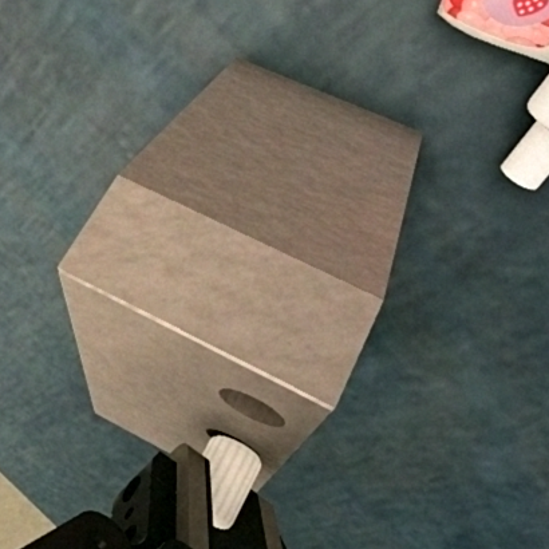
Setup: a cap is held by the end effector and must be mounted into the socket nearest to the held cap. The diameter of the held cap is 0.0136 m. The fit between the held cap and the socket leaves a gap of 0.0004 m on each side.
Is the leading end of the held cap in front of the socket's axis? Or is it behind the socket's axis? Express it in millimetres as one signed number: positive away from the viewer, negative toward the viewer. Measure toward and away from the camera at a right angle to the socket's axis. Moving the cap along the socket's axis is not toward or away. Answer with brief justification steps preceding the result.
Leading end at (237, 448), socket at (232, 444)
Gap along the axis ≈ 0.4 mm
Pushed straight in, it lands at (238, 446)
Its miss has a component of 0.6 px toward the viewer
Scale that way ≈ 0.95 px/mm
Offset = 0.6 / 0.95 = 0.6 mm
Final answer: -0.6

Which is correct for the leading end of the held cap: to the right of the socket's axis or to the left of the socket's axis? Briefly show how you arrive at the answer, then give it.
Leading end at (237, 448), socket at (232, 444)
Gap along the axis ≈ 0.4 mm
Pushed straight in, it lands at (238, 446)
Its miss has a component of 6.4 px to the right
Scale that way ≈ 4.18 px/mm
Offset = 6.4 / 4.18 = 1.5 mm
Final answer: right

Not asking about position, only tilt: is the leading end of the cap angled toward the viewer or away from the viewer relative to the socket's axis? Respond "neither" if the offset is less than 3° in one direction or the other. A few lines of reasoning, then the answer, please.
If it were straight, the cap would be seen about 77° from end-on
It's seen about 75° from end-on
Its back end leans 77 - 75 = 2° toward the viewer, so its leading end points away from the viewer
Final answer: neither

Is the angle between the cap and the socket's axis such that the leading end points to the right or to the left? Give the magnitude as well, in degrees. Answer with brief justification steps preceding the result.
Leading end at (237, 448)
10 mm back along its center line: (219, 484)
If it were straight, that would be at (219, 485)
The difference has a component of 0.6 px to the left
At about 4.29 px/mm, that's 0.6 / 4.29 = 0.1 mm
Its back end leans asin(0.1 / 10) = 1° that way, so its leading end points to the right
Final answer: right, 1°

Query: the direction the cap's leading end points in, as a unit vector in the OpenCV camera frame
[0.49, -0.78, 0.39]
